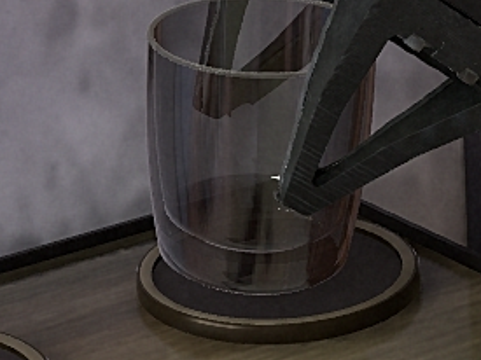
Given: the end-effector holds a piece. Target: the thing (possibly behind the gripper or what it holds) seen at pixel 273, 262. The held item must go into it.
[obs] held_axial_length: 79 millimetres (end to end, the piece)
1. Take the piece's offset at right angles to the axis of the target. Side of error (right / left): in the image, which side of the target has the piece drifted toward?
Left
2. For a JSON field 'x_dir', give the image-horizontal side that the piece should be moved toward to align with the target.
right
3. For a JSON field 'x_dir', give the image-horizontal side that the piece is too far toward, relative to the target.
left
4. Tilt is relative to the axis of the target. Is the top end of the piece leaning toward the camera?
Yes
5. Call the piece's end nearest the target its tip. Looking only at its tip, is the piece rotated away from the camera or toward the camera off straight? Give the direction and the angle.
Away from the camera, 6°
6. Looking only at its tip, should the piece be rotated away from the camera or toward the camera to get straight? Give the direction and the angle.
Toward the camera, 6°
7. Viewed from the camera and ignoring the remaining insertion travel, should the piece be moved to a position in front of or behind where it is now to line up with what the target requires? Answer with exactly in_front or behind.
behind
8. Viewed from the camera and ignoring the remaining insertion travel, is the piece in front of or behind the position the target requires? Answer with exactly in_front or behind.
in_front
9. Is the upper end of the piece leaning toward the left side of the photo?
No
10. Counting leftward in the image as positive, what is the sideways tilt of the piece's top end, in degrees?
-6°
